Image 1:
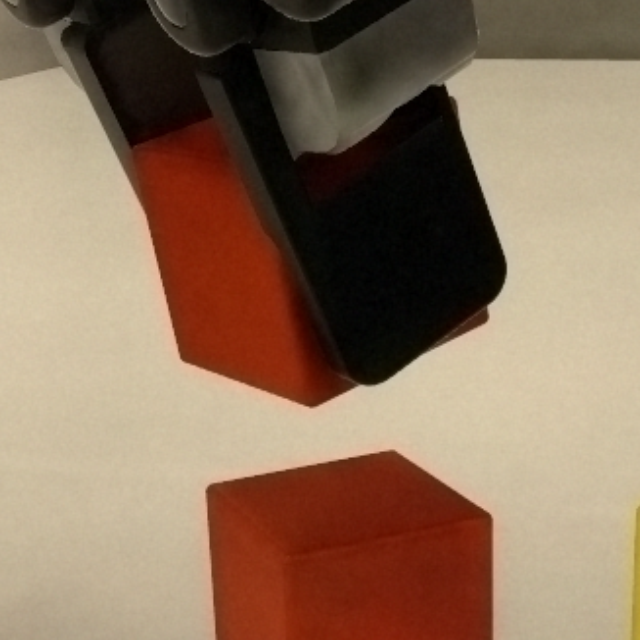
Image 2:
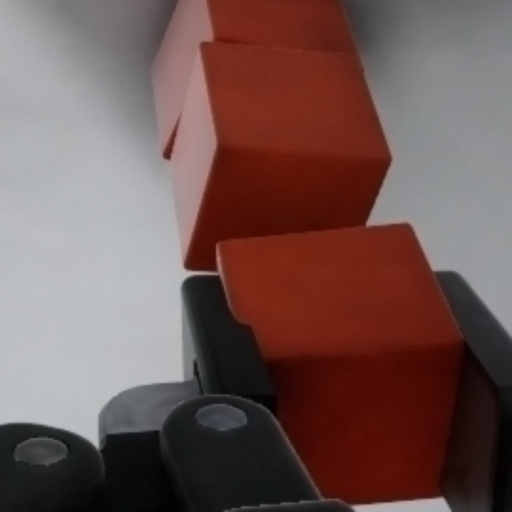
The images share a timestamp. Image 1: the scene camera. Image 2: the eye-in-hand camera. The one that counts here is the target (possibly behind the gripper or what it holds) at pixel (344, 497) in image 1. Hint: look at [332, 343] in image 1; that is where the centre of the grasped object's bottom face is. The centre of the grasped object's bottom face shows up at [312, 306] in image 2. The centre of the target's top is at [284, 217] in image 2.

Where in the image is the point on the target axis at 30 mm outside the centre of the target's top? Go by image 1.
[334, 240]

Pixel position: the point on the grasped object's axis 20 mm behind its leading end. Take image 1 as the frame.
[298, 171]

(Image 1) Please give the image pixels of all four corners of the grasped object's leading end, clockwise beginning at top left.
[178, 363], [350, 285], [493, 323], [312, 412]

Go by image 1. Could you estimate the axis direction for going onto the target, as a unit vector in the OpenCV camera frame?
[0.05, 0.94, 0.34]

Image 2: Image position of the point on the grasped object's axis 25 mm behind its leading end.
[350, 430]

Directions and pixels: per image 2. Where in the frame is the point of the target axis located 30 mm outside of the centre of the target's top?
[320, 374]

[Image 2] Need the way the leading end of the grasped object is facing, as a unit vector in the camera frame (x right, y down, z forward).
[-0.02, -0.56, 0.83]

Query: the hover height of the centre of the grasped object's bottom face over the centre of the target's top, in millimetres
18.2 mm

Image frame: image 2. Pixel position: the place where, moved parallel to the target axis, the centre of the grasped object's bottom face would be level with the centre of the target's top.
[291, 216]

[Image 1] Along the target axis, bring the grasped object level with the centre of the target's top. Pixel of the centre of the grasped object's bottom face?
[338, 495]

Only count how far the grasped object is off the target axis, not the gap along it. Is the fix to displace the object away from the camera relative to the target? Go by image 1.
No

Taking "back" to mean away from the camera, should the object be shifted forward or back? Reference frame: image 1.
forward

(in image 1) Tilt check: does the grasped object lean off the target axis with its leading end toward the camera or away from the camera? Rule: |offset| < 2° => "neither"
Away

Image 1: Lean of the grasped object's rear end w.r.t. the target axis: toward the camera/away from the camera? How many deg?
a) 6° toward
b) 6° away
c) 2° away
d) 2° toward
a

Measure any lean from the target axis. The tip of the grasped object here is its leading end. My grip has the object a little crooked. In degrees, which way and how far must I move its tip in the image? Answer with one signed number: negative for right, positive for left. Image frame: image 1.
8°

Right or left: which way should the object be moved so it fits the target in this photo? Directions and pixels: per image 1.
right

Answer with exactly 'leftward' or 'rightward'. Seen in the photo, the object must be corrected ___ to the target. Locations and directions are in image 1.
rightward

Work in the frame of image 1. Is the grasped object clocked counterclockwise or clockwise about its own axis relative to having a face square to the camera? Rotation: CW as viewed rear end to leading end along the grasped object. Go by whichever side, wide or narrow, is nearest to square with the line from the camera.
Counterclockwise

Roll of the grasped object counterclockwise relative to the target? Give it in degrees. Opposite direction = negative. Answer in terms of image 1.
13
